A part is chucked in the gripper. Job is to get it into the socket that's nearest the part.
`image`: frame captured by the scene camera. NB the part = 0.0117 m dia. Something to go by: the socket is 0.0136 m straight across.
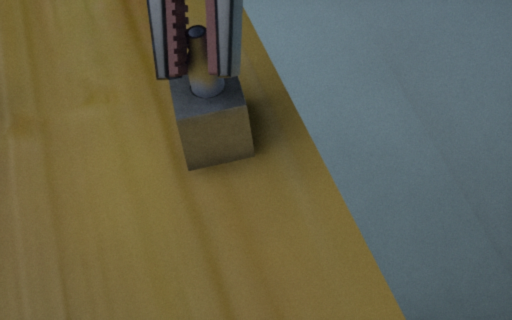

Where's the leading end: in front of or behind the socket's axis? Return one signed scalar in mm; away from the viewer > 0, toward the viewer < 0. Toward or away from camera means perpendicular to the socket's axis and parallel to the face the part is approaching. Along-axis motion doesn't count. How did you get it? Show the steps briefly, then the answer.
Leading end at (208, 86), socket at (208, 85)
Gap along the axis ≈ 1.1 mm
Pushed straight in, it lands at (208, 88)
Its miss has a component of 3.0 px toward the viewer
Scale that way ≈ 1.79 px/mm
Offset = 3.0 / 1.79 = 1.7 mm
So: -1.7
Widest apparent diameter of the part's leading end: 34 px
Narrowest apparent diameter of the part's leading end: 23 px
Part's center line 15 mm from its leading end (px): (201, 54)
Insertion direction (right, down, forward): [0.11, 0.71, 0.70]
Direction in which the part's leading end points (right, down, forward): [0.12, 0.65, 0.75]
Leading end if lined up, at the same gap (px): (208, 83)
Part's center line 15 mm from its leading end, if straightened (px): (201, 52)
